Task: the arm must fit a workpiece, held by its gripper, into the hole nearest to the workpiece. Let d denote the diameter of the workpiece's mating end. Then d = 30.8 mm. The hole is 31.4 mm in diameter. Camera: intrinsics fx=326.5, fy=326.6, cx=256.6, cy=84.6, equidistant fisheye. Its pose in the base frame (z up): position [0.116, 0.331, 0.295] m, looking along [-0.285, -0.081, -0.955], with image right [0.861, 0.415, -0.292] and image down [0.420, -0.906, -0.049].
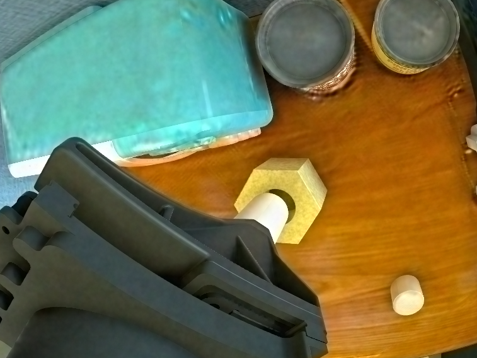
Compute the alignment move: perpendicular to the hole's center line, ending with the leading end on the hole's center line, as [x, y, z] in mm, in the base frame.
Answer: [2.5, -0.2, 0.0]

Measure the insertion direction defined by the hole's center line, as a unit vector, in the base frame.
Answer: [0.00, 0.00, -1.00]

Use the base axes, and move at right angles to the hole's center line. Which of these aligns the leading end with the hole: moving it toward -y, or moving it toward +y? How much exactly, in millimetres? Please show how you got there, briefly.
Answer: Move to the right ≈ 2.2 mm, along [0.90, 0.43, 0.00]
Move toward the bottom of the picture ≈ 1.3 mm, along [0.43, -0.90, 0.00]
y: 2.2 × 0.43 + 1.3 × -0.9 = -0.2 mm
Final answer: -y, 0.2 mm

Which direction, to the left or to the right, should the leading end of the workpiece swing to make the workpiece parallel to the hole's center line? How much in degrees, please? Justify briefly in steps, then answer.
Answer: Leading end at (268, 211)
20 mm back along its center line: (261, 221)
If it were straight, that would be at (260, 220)
The difference has a component of 0.8 px to the right
At about 1.42 px/mm, that's 0.8 / 1.42 = 0.6 mm
Its back end leans asin(0.6 / 20) = 2° that way, so its leading end points to the left
Final answer: Right, 2°

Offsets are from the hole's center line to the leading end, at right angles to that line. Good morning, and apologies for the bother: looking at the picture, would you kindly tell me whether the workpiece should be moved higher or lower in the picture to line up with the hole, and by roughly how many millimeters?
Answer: Lower, by 1.3 mm

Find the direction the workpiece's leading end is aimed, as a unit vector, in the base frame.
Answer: [-0.03, -0.01, -1.00]

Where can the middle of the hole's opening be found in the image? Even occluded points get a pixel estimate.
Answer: (275, 207)

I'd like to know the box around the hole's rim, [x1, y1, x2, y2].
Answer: [256, 188, 295, 226]

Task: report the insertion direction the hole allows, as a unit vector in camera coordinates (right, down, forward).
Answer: [0.29, 0.05, 0.96]

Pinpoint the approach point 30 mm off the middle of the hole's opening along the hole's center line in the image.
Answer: (265, 220)

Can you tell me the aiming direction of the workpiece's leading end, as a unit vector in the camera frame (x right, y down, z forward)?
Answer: [0.27, 0.04, 0.96]

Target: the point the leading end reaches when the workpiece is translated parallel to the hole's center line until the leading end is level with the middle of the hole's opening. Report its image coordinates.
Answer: (273, 206)
